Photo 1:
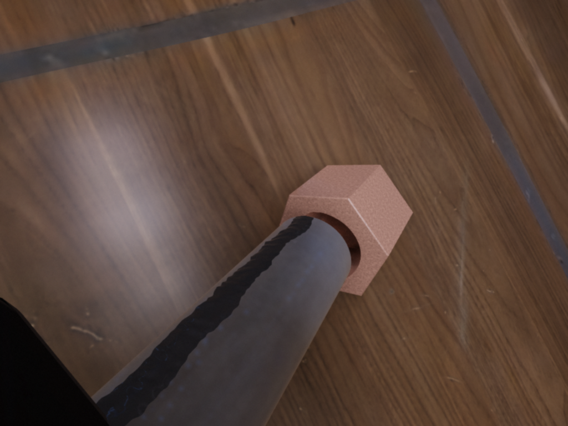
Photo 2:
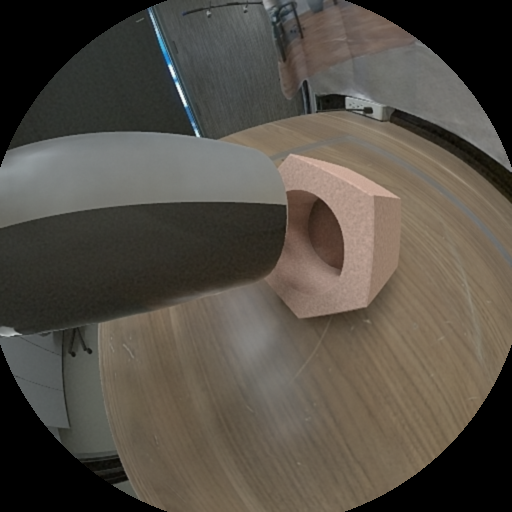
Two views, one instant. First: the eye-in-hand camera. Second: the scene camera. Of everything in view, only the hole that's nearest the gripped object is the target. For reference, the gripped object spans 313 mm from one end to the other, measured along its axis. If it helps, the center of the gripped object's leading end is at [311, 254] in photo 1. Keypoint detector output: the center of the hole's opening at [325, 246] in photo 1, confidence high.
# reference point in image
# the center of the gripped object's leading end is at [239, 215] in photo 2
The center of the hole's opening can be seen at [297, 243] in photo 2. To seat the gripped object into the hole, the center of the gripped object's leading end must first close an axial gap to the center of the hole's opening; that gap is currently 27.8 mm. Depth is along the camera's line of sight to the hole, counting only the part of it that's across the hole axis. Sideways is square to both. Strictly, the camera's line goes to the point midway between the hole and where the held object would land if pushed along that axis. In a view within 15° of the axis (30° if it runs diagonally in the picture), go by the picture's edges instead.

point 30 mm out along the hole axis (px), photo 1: [301, 273]
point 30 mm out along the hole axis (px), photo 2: [239, 260]
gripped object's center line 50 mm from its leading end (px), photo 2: [78, 229]
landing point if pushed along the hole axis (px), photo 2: [294, 209]
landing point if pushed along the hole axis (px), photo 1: [333, 229]
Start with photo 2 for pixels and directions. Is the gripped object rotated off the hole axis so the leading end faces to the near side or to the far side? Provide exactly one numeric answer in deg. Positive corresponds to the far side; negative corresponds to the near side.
4
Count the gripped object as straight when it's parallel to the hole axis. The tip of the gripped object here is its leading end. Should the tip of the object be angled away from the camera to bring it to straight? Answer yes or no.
no
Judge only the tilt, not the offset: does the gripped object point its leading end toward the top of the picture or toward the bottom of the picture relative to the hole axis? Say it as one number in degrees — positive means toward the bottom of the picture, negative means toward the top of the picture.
5
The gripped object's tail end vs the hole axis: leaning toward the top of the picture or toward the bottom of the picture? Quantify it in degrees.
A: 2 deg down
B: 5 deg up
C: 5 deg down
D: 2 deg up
B
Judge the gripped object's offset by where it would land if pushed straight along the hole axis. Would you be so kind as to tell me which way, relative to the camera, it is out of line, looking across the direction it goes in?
Toward the camera
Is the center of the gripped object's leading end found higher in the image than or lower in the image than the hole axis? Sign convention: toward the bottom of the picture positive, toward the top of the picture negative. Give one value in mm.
-15.2
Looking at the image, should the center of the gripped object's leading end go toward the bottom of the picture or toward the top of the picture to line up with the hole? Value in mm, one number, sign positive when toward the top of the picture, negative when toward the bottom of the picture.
-15.2
